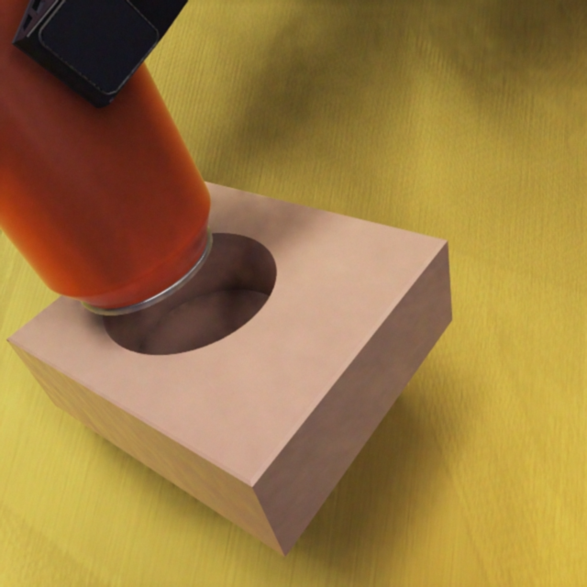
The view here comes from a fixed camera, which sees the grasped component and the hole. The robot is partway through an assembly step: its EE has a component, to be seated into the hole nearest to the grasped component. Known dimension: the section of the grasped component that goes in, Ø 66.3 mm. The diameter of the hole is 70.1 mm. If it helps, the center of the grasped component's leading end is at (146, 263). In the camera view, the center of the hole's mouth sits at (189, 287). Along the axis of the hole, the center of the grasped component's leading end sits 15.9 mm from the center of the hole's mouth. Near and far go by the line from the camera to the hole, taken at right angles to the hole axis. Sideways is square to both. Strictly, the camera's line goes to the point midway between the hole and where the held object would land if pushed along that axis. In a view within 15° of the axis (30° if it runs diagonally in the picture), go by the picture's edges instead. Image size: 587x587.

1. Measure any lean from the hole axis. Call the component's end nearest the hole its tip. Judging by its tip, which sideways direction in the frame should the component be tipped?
Left
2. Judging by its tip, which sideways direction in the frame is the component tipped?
Right
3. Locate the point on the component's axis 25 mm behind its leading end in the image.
(112, 210)
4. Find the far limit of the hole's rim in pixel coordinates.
(168, 244)
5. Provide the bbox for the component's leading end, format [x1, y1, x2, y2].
[80, 217, 212, 316]
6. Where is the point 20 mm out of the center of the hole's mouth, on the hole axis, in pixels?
(172, 247)
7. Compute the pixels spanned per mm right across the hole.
2.6
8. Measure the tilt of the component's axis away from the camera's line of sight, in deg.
60
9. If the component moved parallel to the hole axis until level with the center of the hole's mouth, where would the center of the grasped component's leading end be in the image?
(160, 294)
